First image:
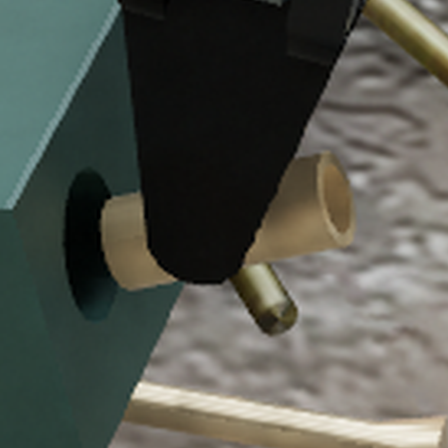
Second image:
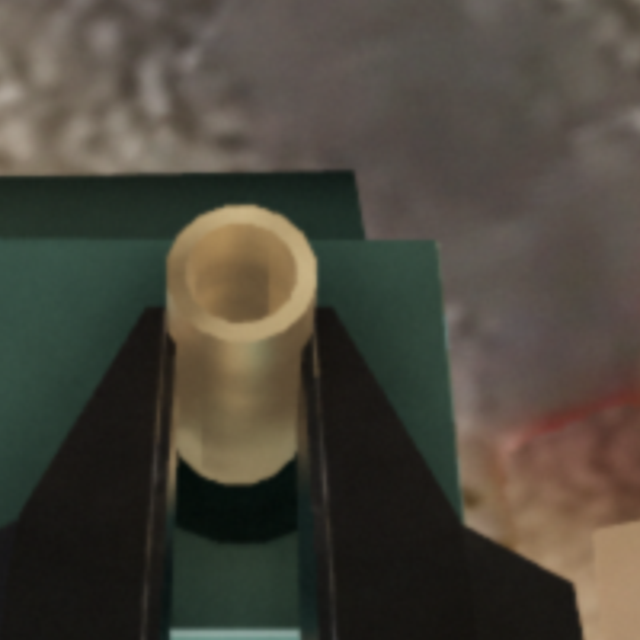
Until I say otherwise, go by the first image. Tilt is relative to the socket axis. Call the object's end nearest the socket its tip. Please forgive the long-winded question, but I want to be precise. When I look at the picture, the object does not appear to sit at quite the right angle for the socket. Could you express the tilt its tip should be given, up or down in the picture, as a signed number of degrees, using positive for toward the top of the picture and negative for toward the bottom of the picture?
+8°
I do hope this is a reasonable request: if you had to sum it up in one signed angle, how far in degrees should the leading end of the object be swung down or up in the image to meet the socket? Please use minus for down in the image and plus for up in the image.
+8°
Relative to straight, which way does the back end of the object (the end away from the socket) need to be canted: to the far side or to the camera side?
Far side
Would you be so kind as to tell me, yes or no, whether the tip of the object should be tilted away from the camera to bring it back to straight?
No
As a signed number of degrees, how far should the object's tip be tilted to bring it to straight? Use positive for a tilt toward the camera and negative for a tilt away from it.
+3°
